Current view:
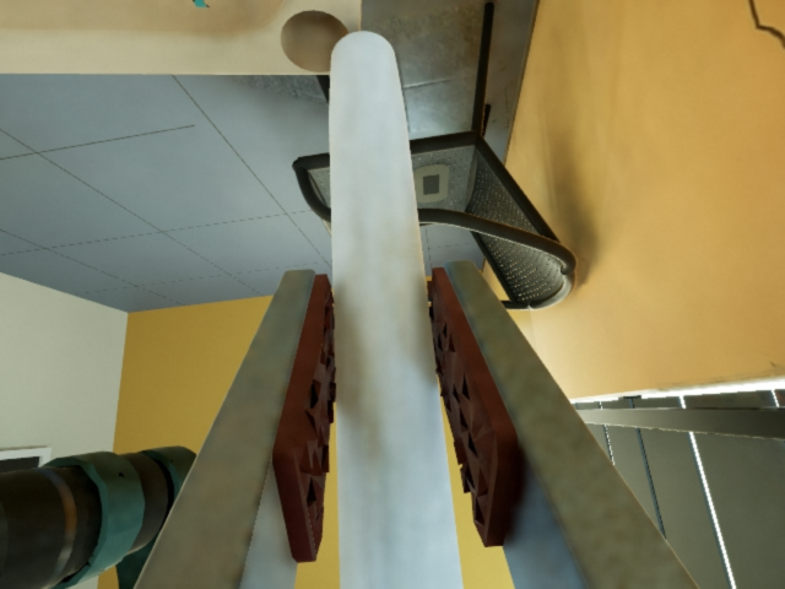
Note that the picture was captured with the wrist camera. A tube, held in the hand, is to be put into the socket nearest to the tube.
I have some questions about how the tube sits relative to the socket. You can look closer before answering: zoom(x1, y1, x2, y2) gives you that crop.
zoom(200, 0, 550, 350)
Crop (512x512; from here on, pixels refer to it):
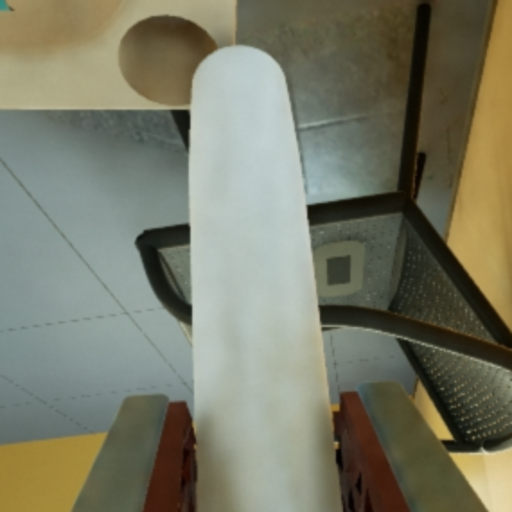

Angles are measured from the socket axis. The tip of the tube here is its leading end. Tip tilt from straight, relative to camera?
4° away from the camera.

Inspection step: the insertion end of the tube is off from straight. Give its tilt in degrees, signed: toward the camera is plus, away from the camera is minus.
-4°

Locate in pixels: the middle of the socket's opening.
(170, 63)

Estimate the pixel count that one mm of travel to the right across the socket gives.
6.3

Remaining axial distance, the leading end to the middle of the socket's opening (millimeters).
3.7 mm

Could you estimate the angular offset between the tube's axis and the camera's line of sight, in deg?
40°

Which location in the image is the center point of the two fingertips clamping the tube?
(266, 454)

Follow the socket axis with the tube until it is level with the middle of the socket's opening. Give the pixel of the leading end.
(237, 70)

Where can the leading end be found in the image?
(239, 88)

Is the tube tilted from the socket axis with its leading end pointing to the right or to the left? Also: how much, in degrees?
0°

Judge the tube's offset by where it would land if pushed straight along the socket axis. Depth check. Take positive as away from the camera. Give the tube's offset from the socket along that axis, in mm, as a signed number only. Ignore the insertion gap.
+1.3

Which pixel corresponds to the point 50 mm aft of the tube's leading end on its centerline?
(259, 365)

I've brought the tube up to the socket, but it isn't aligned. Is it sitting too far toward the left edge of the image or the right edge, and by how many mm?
The right edge, 10.7 mm

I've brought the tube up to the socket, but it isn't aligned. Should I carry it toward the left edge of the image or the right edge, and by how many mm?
The left edge, 10.7 mm
